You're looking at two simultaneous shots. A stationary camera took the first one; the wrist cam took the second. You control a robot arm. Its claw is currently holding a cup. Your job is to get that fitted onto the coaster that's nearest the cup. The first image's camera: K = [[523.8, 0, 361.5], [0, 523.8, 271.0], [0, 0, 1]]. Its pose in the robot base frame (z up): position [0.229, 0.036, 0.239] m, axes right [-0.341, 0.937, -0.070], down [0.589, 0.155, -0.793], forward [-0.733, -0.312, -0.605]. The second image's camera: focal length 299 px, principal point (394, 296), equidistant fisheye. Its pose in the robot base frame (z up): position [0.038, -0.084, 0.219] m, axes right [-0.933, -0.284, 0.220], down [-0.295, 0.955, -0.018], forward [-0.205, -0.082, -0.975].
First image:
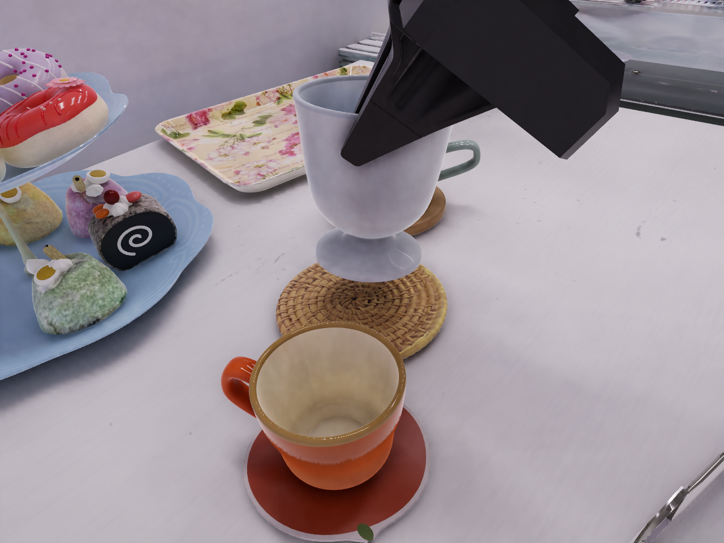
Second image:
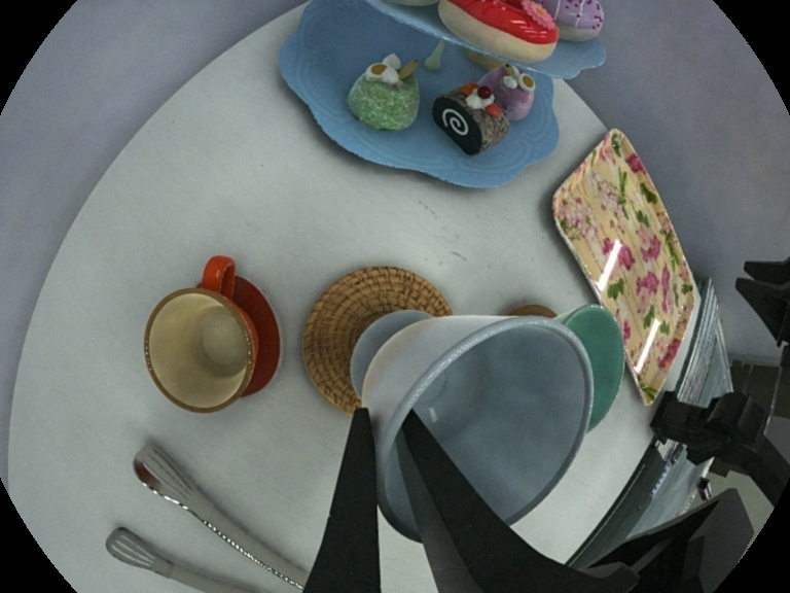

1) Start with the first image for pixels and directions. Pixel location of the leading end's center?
(368, 252)

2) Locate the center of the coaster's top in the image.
(361, 299)

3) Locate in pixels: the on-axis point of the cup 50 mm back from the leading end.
(372, 175)

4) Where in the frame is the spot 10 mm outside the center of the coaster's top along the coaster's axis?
(359, 286)

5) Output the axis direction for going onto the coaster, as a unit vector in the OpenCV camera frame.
[0.07, 0.79, 0.60]

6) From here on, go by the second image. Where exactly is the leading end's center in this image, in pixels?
(406, 365)

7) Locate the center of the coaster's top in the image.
(384, 347)

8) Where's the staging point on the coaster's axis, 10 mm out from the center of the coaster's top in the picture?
(387, 349)

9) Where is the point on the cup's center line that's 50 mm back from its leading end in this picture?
(445, 399)

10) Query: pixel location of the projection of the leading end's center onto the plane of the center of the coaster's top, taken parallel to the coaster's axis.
(394, 356)

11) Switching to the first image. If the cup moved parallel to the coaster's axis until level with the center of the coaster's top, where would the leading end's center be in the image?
(371, 292)

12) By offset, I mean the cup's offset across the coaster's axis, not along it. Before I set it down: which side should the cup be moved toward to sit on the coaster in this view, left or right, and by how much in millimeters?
Left, 7 millimeters

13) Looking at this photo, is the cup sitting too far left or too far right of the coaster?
It's sitting too far right.

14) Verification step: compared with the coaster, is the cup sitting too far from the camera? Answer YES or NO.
YES

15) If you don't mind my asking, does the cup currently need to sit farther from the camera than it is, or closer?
closer

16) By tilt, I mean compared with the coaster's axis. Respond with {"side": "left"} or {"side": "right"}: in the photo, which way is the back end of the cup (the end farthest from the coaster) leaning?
{"side": "right"}

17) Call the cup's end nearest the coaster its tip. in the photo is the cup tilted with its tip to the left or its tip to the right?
left

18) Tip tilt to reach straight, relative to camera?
5° away from the camera.

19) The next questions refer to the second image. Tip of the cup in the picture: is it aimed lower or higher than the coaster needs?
higher

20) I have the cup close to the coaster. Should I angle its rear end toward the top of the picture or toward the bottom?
Top
